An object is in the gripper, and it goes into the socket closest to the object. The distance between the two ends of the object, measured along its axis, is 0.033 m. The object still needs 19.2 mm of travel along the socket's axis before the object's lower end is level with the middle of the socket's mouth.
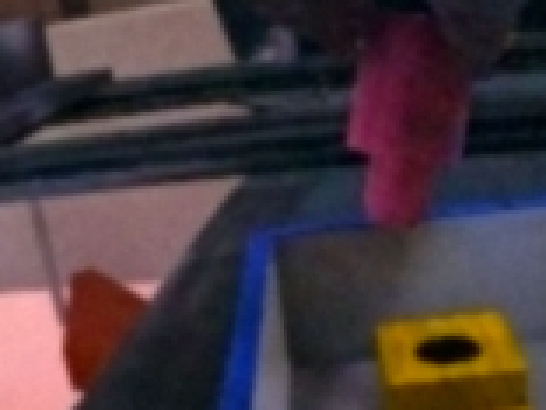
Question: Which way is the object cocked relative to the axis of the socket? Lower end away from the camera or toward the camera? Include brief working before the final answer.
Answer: If it were straight, the object would be seen about 72° from end-on
It's seen about 81° from end-on
Its top leans 81 - 72 = 9° away from the camera, so its lower end points toward the camera
Answer: Toward
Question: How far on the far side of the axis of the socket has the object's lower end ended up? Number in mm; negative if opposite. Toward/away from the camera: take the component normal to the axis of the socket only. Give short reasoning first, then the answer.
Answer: Lower end at [392, 223], socket at [447, 345]
Gap along the axis ≈ 19.2 mm
Pushed straight in, it lands at [402, 331]
Its miss has a component of 17.7 px away from the camera
Scale that way ≈ 2.6 px/mm
Offset = 17.7 / 2.6 = 6.8 mm
Answer: 6.8
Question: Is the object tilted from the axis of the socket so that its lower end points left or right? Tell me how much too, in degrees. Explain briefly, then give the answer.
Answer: Lower end at [392, 223]
30 mm back along its center line: [420, 38]
If it were straight, that would be at [369, 38]
The difference has a component of 50.3 px right
At about 6.38 px/mm, that's 50.3 / 6.38 = 7.9 mm
Its top leans asin(7.9 / 30) = 15° that way, so its lower end points left
Answer: Left, 15°
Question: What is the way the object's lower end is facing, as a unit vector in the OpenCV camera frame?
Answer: [-0.10, 0.94, 0.31]
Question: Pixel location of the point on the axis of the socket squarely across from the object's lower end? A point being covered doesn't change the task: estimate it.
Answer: [440, 233]
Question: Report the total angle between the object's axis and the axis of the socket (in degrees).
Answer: 17°
